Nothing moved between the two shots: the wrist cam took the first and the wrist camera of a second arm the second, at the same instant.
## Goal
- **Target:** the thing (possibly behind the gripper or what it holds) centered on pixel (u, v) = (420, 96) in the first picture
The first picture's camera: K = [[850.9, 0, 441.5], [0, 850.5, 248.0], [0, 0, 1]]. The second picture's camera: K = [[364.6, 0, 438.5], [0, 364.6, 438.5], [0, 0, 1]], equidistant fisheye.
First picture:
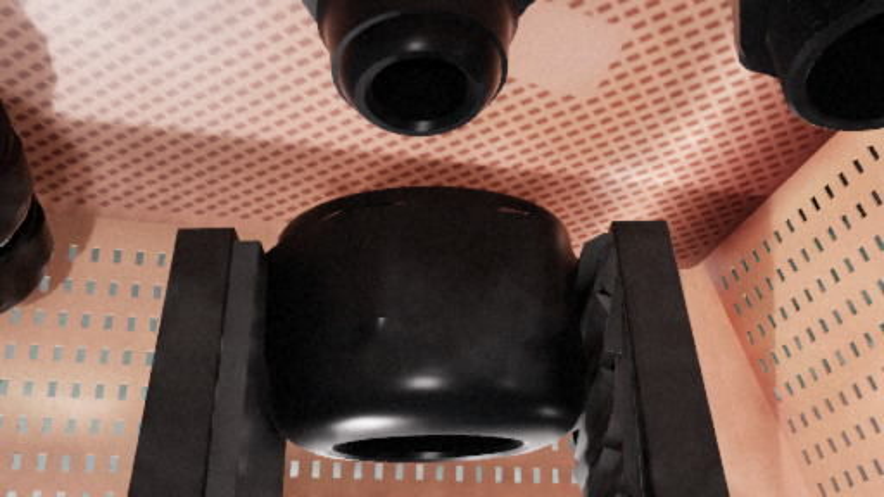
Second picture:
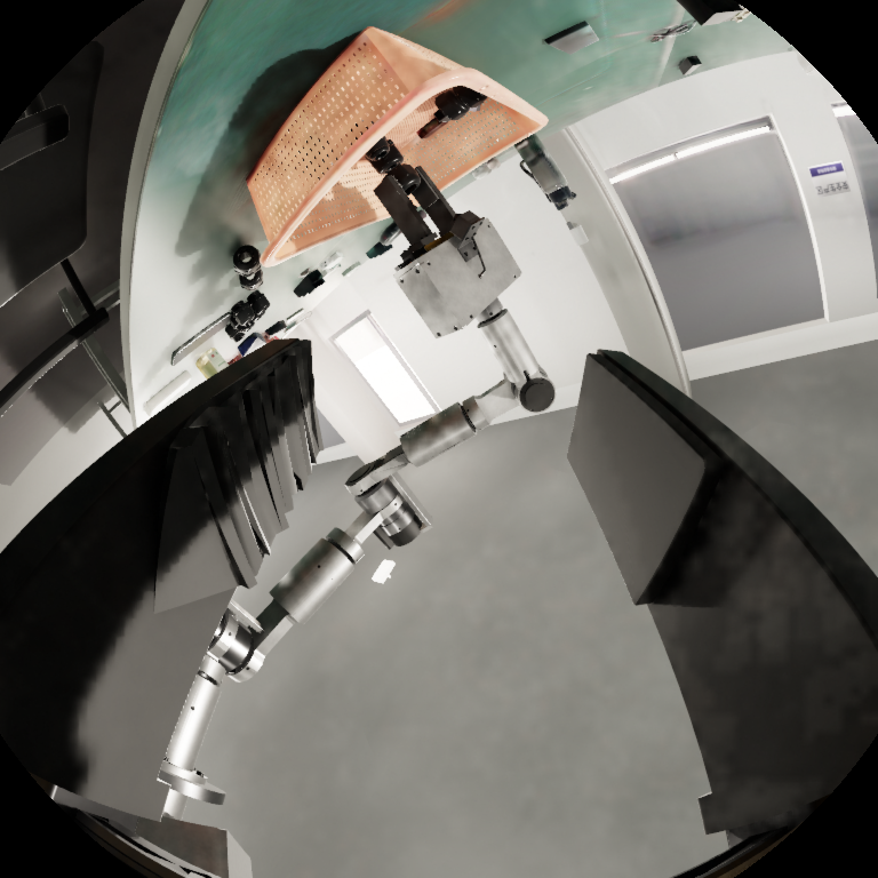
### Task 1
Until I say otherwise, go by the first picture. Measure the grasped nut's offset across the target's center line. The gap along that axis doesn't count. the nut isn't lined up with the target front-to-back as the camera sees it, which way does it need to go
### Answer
back, away from the camera
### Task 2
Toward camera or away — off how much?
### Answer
3.5 mm toward the camera.
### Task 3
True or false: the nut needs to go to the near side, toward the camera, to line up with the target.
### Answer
False
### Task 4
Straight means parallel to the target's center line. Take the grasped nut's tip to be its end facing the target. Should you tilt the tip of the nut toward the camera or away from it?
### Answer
away
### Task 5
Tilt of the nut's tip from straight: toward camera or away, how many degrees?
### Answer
Toward, 9°
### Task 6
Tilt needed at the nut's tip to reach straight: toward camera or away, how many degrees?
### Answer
Away, 9°
